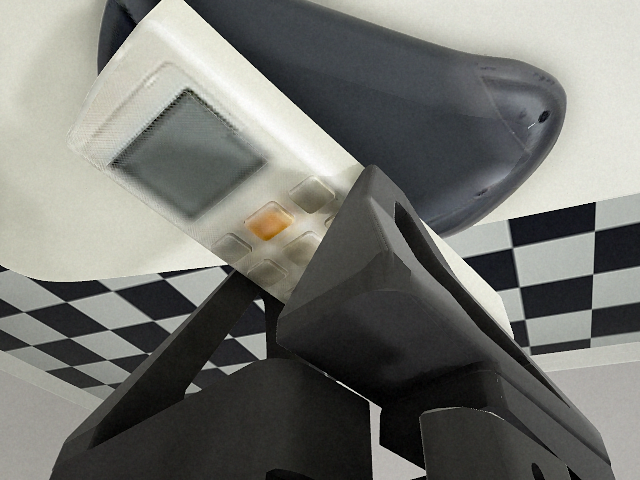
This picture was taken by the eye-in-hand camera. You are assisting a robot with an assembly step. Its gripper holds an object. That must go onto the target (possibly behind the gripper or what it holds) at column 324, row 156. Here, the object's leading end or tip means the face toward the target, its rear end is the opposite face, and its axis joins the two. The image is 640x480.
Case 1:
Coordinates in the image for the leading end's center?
(321, 216)
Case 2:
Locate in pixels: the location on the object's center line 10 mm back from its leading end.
(320, 237)
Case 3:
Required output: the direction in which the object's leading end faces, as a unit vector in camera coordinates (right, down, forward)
[0.04, -0.67, 0.75]
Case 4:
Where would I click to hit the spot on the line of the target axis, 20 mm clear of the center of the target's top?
(322, 203)
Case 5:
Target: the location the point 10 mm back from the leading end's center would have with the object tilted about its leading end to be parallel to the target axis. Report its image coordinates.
(320, 241)
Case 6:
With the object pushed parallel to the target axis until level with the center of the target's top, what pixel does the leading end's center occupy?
(323, 183)
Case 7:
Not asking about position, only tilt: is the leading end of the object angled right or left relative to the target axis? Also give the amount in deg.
0°
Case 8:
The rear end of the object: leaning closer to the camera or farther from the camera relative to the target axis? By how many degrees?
closer, 9°
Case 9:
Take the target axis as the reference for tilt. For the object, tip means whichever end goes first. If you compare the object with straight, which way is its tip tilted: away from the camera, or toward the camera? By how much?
Away from the camera, 9 degrees
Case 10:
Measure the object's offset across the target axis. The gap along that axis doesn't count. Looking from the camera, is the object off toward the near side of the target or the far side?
Far side
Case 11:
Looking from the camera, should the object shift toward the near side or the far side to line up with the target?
Near side
